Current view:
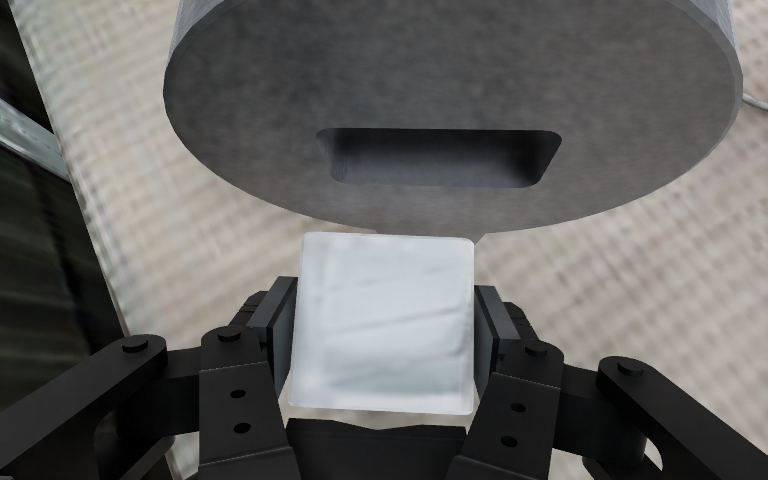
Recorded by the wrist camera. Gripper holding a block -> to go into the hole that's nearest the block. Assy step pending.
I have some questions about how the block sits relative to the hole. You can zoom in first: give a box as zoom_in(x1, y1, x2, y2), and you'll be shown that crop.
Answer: zoom_in(220, 40, 660, 480)
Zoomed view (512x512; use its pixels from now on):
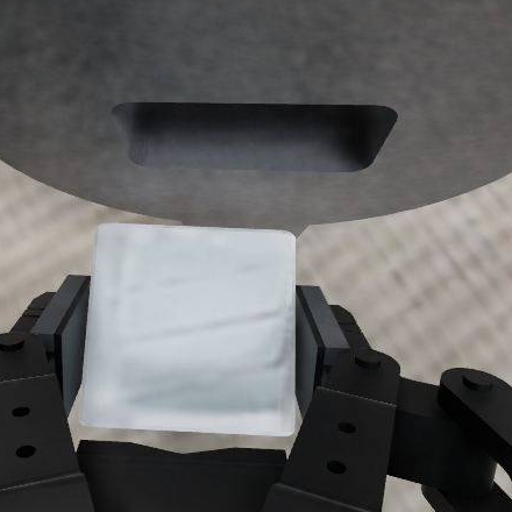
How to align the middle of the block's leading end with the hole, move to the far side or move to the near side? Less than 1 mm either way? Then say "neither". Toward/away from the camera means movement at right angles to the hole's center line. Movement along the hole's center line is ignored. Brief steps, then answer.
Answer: Leading end at (195, 236), hole at (249, 140)
Gap along the axis ≈ 11.9 mm
Pushed straight in, it lands at (197, 196)
Its miss has a component of 56.4 px to the far side
Scale that way ≈ 1.55 px/mm
Offset = 56.4 / 1.55 = 36.4 mm
Answer: near side
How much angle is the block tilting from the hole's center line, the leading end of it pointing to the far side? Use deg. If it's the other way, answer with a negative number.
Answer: -3
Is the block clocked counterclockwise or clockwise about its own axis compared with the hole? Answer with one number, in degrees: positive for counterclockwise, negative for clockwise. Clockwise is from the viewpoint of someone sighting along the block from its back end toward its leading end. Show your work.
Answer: Across its leading end, its midline runs from (101, 232) to (290, 240)
Matched to the hole, that would run from (102, 234) to (290, 239)
So it's rolled about 4° clockwise
Answer: -4
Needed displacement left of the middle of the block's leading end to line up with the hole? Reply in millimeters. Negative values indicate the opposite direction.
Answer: -12.3
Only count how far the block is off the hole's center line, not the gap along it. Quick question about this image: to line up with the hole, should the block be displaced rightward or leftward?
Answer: It should be displaced rightward.
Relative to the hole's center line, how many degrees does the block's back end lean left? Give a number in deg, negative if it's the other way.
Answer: 0
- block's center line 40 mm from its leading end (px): (188, 387)
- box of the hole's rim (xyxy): [105, 101, 405, 172]
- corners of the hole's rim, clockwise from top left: (105, 101), (405, 105), (366, 172), (133, 167)
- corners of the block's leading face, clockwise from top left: (92, 220), (298, 229), (282, 250), (108, 243)
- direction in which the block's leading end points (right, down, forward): [0.05, -0.97, 0.23]
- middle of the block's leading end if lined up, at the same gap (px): (248, 191)
